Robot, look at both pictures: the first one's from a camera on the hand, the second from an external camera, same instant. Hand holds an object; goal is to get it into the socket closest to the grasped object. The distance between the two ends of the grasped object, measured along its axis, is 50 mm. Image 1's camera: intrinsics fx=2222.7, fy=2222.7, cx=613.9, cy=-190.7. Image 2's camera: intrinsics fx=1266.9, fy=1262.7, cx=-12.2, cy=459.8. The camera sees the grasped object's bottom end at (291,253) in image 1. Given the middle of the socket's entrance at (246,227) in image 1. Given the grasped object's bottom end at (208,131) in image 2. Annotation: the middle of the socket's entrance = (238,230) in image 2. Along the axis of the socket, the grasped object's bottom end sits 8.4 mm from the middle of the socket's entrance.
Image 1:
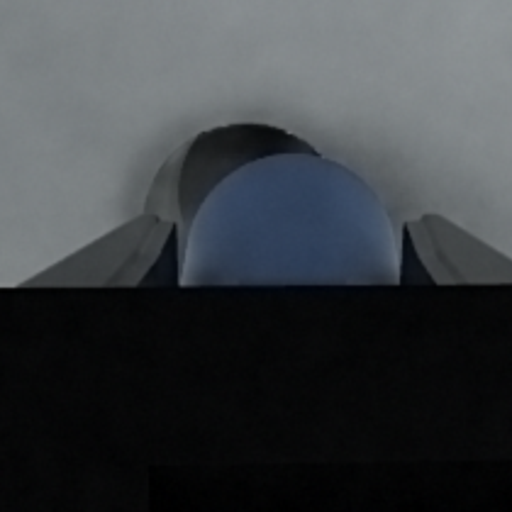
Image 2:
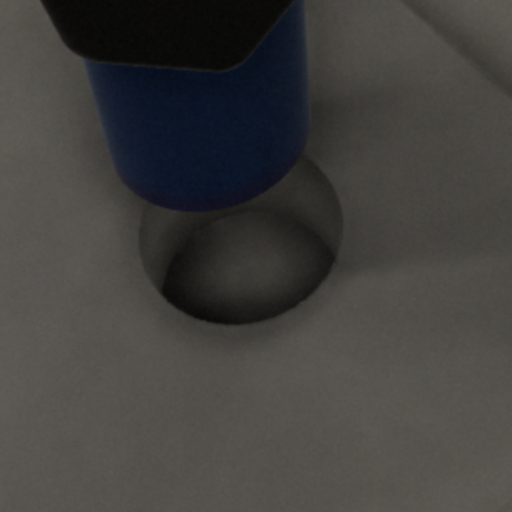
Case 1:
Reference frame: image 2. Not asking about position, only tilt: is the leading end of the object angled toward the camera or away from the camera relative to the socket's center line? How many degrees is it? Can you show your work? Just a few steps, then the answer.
If it were straight, the object would be seen about 30° from end-on
It's seen about 39° from end-on
Its tail end leans 39 - 30 = 9° away from the camera, so its leading end points toward the camera
=> toward, 9 deg
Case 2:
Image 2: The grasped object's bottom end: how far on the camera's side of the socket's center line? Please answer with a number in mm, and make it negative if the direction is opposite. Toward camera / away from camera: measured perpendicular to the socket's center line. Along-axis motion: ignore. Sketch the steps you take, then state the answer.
Image 2: leading end at (208,131), socket at (238,230)
Image 1: leading end at (291,253), socket at (246,227)
Let g be the gap along the axis, d the offset away from image 2's camera, and s the offset to the right in image 2
s ≈ -0.9 mm
In image 2 it looks 8.1 mm out along the axis: 0.44 g + 0.9 d + 0.01 s = 8.1
In image 1 it looks -0.7 mm out along the axis: 0.27 g - 0.44 d + 0.85 s = -0.7
Solving: g = 8.3 mm, d = 4.9 mm
=> -4.9
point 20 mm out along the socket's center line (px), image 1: (197,285)
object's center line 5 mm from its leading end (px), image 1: (290,271)
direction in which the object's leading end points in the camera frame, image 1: [-0.13, -0.07, 0.99]
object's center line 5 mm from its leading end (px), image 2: (200,90)
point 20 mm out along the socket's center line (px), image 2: (215,107)
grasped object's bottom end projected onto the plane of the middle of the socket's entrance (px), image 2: (218,181)
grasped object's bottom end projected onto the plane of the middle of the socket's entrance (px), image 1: (307,230)
